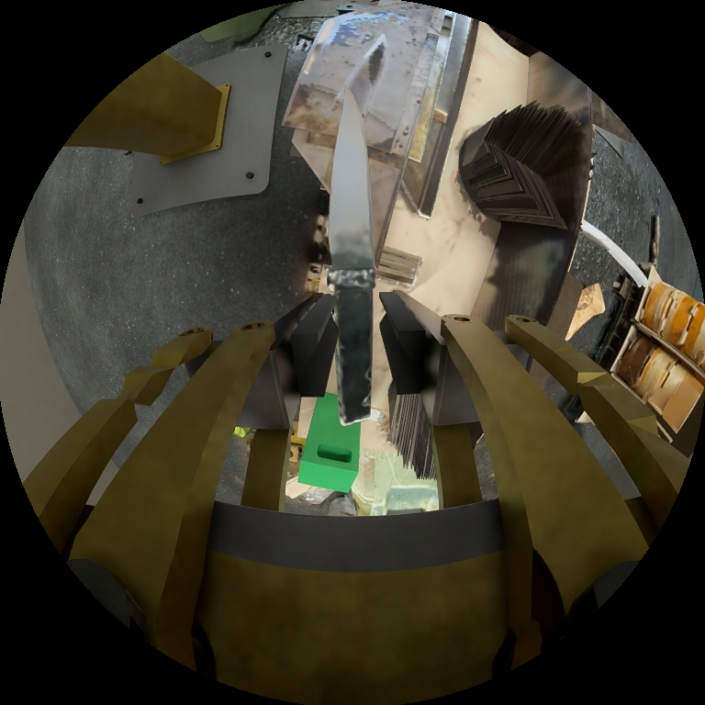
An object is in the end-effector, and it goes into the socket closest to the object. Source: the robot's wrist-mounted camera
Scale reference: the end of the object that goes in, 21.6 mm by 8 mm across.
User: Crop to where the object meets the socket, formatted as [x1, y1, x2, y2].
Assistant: [260, 290, 460, 490]
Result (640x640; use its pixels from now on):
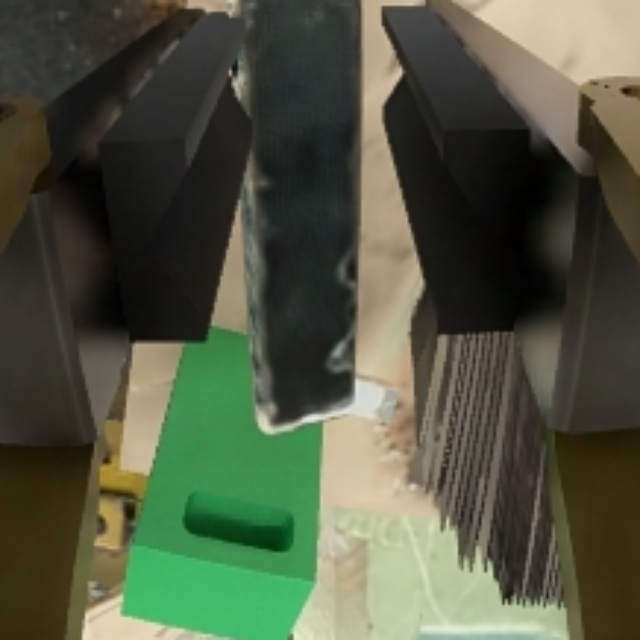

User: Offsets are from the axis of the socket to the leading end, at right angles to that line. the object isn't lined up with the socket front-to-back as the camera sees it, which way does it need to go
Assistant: forward, toward the camera

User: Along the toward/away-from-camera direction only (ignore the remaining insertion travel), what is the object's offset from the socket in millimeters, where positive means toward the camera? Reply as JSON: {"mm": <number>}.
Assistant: {"mm": -5}

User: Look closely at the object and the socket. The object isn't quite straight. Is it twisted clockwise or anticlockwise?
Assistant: anticlockwise

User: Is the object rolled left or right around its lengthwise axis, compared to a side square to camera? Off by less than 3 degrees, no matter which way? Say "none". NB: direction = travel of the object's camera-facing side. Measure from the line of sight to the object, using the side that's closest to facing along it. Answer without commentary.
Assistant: Right

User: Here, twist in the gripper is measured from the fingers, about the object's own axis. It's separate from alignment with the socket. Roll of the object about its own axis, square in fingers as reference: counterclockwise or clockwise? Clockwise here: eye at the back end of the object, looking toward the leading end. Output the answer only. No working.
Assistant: Counterclockwise

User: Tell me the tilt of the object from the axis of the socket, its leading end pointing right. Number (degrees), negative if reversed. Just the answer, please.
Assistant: 15

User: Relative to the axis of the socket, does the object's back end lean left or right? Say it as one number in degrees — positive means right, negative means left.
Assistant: -15

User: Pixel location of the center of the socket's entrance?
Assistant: (239, 521)

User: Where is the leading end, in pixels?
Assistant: (305, 418)

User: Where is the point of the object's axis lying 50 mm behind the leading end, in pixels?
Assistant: (300, 216)

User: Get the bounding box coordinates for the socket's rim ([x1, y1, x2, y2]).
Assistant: [182, 491, 294, 552]

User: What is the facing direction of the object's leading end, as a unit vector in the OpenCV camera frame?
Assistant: [0.02, 0.88, 0.47]

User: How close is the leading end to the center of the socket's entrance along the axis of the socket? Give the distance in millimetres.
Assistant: 36 mm

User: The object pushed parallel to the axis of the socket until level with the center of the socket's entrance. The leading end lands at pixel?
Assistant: (269, 515)
